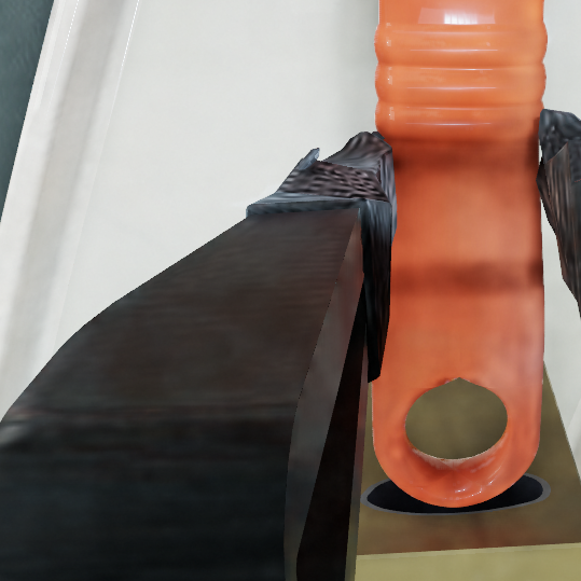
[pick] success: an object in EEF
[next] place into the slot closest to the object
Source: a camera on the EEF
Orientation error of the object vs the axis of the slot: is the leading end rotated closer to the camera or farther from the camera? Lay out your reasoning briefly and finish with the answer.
If it were straight, the object would be seen about 54° from end-on
It's seen about 45° from end-on
Its rear end leans 54 - 45 = 9° closer to the camera, so its leading end points farther from the camera
=> Farther
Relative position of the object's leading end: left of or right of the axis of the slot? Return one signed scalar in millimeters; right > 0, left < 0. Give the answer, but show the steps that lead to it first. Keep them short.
Leading end at [451, 495], slot at [454, 490]
Gap along the axis ≈ 3.2 mm
Pushed straight in, it lands at [452, 513]
Its miss has a component of 3.1 px left
Scale that way ≈ 6.32 px/mm
Offset = 3.1 / 6.32 = 0.5 mm
=> -0.5
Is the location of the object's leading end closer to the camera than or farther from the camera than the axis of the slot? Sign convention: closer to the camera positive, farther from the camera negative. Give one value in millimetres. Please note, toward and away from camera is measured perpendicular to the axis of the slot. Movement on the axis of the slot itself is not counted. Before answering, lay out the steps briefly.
Leading end at [451, 495], slot at [454, 490]
Gap along the axis ≈ 3.2 mm
Pushed straight in, it lands at [452, 513]
Its miss has a component of 22.5 px closer to the camera
Scale that way ≈ 4.1 px/mm
Offset = 22.5 / 4.1 = 5.5 mm
=> 5.5
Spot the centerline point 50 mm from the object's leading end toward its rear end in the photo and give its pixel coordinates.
[465, 218]
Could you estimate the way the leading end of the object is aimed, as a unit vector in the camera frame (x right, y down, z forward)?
[-0.01, 0.92, 0.38]
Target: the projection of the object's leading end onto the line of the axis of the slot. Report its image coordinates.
[453, 472]
